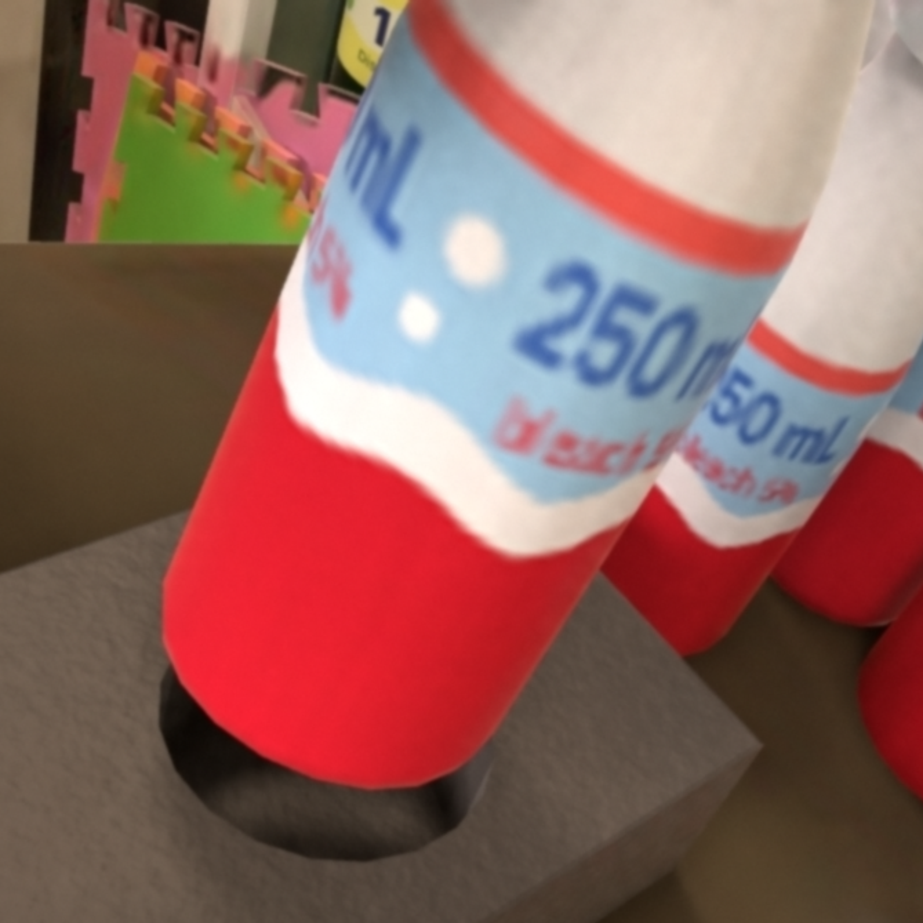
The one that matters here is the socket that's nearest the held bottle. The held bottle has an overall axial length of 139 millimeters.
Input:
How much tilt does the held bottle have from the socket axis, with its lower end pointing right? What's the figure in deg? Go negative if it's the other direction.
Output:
-7
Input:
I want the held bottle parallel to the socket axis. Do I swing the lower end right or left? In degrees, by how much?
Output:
7° right
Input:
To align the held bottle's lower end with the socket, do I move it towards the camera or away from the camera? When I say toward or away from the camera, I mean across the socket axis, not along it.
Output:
Away
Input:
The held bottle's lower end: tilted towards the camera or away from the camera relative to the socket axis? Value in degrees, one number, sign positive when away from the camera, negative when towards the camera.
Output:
-10
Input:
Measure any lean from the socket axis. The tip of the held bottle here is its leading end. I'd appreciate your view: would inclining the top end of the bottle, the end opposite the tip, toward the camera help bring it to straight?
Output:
Yes
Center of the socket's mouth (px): (333, 721)
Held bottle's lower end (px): (327, 670)
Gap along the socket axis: 12.7 mm
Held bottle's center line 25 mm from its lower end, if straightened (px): (370, 541)
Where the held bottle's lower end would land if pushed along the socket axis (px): (309, 727)
